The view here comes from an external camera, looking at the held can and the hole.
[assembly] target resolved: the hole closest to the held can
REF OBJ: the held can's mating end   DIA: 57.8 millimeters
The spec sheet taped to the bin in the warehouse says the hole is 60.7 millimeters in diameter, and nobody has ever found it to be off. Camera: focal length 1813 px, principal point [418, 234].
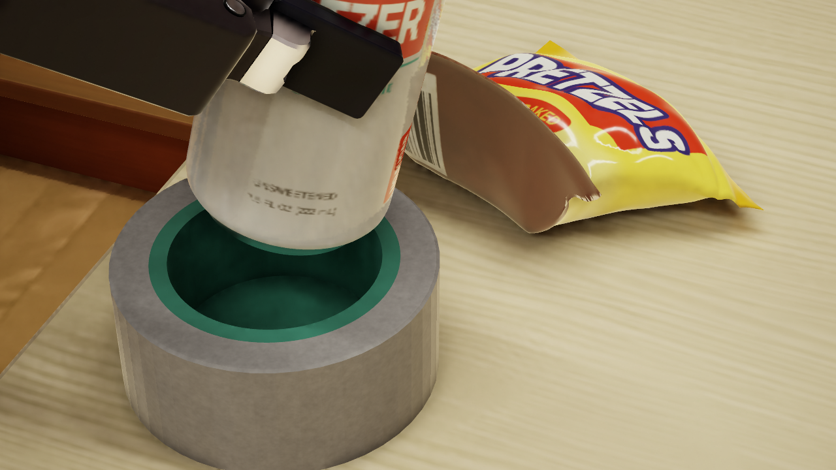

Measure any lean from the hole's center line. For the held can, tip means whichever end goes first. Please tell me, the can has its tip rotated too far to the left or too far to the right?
Too far to the left.
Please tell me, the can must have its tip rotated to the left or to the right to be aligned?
To the right.
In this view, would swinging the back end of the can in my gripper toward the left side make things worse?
No
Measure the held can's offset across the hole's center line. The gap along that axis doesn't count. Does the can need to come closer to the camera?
Yes.
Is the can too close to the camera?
No.
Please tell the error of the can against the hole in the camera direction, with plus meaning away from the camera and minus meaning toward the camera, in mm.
+7 mm
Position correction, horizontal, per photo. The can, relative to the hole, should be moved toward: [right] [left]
Left
